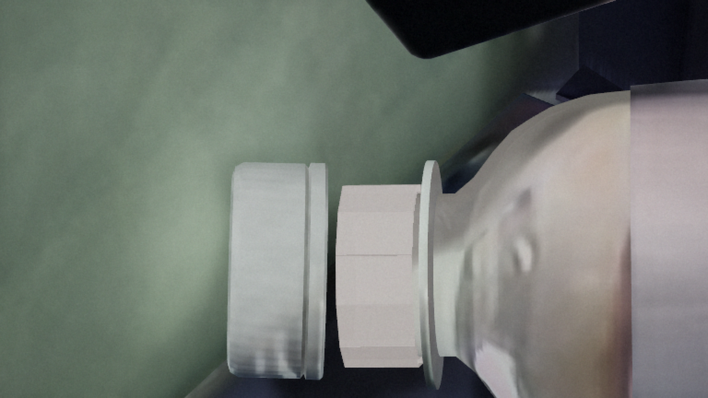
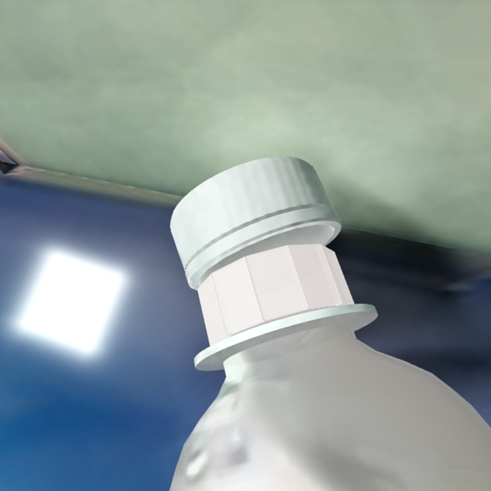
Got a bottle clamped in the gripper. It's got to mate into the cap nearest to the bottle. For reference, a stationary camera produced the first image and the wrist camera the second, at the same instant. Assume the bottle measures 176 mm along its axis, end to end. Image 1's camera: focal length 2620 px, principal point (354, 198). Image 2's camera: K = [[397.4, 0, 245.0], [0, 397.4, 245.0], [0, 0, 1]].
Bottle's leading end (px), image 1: (346, 275)
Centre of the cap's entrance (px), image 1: (324, 270)
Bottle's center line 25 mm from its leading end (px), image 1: (486, 274)
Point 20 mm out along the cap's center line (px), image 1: (436, 273)
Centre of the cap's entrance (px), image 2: (267, 259)
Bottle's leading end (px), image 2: (266, 276)
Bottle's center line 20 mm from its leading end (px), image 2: (292, 361)
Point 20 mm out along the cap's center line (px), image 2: (300, 339)
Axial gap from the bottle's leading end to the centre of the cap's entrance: 3.8 mm
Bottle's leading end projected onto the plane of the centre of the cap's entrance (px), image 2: (260, 261)
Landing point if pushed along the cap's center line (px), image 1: (325, 275)

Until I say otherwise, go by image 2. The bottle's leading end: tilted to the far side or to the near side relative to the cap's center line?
Far side

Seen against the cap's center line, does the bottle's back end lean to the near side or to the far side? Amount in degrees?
6 degrees to the near side

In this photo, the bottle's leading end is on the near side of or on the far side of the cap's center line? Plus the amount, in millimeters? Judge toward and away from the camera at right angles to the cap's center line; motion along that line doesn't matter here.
0.4 mm to the near side

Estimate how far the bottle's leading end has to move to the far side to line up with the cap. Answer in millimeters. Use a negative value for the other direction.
+0.4

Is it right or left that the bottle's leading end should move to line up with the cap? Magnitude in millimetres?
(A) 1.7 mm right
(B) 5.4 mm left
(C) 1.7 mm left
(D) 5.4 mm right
A

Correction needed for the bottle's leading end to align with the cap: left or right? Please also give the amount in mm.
1.7 mm right

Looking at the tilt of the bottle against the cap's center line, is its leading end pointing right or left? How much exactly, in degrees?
5 degrees right

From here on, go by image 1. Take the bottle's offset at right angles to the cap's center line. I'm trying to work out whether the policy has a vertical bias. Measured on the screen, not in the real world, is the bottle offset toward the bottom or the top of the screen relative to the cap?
Bottom

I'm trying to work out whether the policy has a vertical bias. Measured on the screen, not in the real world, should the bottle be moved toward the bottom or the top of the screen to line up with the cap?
Top
